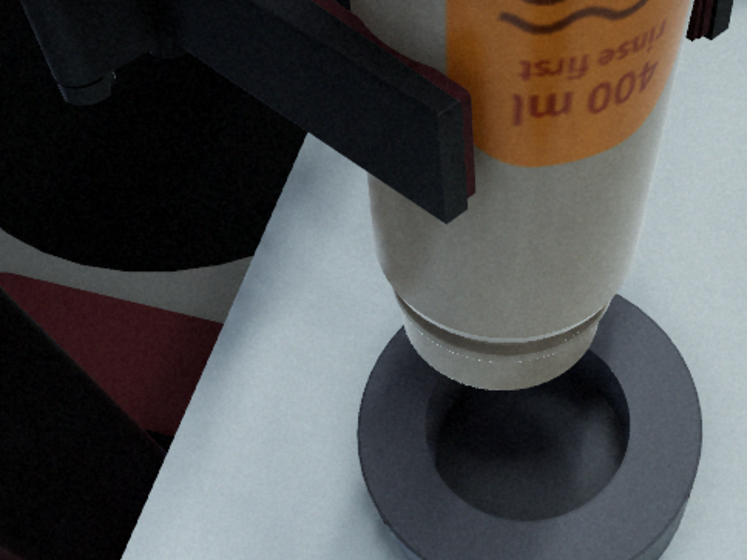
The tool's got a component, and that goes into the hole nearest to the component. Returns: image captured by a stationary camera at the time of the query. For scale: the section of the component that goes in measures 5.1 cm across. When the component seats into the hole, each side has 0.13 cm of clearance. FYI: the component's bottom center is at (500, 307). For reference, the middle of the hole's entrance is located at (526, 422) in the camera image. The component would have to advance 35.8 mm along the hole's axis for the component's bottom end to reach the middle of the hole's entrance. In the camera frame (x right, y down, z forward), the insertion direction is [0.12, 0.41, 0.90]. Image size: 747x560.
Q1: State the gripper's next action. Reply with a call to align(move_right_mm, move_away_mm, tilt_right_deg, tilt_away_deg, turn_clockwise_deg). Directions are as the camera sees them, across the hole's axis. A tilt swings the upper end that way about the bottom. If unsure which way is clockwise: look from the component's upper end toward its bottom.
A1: align(3.0, -15.8, -6, -7, 0)

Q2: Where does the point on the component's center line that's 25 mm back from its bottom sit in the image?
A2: (504, 240)

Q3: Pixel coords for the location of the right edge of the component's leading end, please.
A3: (598, 301)

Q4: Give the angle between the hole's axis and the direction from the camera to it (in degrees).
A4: 22

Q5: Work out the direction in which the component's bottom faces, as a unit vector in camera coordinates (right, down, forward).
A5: [0.01, 0.53, 0.84]

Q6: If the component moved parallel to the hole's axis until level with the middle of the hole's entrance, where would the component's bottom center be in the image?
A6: (508, 368)

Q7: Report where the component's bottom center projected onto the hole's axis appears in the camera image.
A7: (520, 365)
